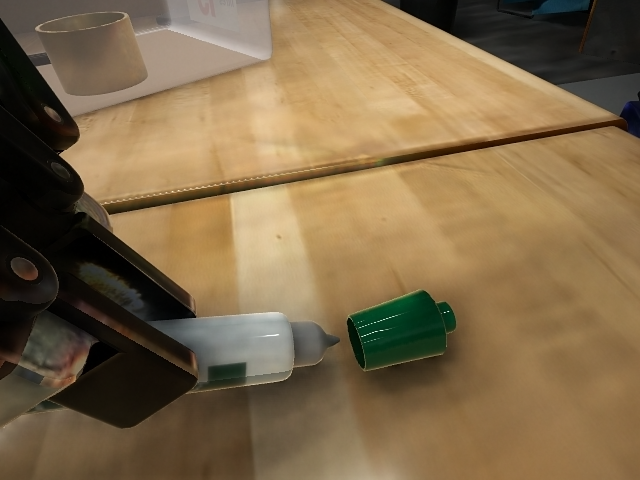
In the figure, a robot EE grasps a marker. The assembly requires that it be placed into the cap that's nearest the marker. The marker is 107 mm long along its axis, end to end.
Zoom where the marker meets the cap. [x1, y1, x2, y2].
[160, 210, 410, 460]
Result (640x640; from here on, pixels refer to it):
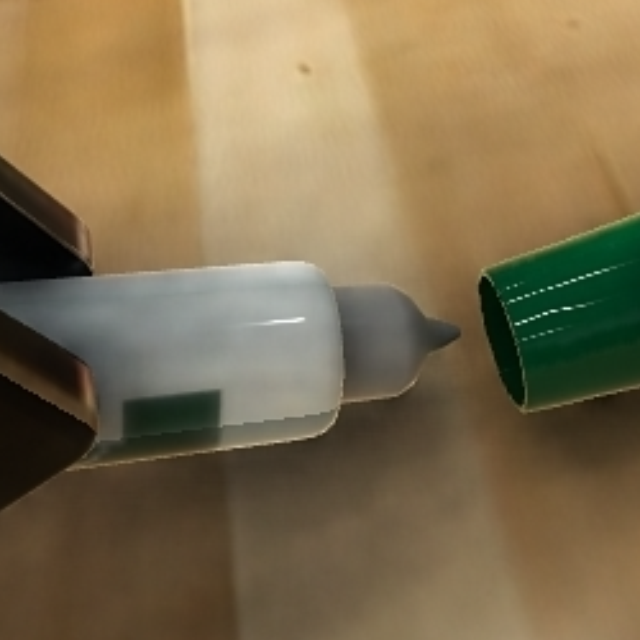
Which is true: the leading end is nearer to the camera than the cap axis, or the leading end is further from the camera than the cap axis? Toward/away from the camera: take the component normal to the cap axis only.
Further
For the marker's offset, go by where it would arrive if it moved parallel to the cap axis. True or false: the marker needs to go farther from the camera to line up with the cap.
False
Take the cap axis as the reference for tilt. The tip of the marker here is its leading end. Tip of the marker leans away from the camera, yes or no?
Yes
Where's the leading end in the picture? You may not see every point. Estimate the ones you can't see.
[459, 331]
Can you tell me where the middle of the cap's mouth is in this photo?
[501, 340]
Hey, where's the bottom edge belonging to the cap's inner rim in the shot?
[520, 407]
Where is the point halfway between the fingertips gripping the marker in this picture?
[17, 383]
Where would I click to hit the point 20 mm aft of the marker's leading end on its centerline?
[276, 350]
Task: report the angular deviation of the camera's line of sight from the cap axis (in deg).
78.9°
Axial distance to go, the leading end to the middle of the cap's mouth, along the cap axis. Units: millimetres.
3 mm
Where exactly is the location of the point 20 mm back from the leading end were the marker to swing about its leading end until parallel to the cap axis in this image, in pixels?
[277, 383]
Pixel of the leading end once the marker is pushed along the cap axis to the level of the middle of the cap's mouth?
[488, 323]
